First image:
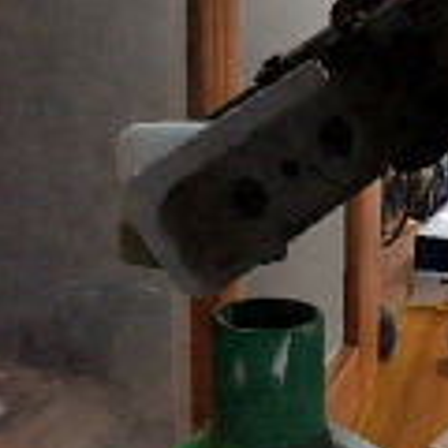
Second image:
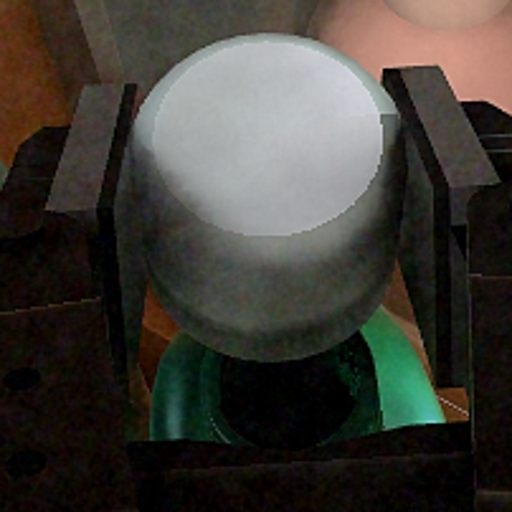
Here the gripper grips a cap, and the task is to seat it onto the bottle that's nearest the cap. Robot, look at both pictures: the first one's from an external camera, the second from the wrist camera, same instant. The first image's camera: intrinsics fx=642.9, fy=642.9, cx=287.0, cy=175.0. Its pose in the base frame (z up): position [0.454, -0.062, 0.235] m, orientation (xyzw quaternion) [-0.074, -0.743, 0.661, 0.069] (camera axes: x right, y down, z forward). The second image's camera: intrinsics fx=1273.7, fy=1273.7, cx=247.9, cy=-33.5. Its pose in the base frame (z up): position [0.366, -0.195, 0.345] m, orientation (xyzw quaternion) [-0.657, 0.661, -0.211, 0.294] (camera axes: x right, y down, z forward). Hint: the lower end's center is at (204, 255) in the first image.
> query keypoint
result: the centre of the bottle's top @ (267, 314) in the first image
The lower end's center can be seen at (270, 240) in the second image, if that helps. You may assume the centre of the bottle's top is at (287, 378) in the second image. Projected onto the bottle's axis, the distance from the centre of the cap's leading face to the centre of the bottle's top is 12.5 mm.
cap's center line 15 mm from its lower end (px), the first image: (204, 174)
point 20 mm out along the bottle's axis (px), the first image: (267, 212)
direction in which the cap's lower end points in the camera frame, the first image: [-0.01, 1.00, 0.03]
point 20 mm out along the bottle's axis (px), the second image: (271, 302)
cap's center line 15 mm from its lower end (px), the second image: (268, 176)
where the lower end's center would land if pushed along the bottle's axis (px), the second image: (279, 289)
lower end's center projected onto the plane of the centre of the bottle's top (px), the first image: (205, 320)
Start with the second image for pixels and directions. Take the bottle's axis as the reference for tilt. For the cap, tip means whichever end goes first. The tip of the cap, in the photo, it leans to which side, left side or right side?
left
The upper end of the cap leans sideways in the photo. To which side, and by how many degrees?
Right, 5°
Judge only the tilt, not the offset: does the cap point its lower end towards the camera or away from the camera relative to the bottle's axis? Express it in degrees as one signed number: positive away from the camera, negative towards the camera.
2
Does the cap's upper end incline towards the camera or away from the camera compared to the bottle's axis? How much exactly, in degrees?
2° towards
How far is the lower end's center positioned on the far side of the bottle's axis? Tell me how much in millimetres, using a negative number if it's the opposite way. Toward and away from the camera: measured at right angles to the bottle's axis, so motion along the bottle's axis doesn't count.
12.1
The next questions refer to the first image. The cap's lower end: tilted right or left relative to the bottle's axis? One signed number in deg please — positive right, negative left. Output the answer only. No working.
-1
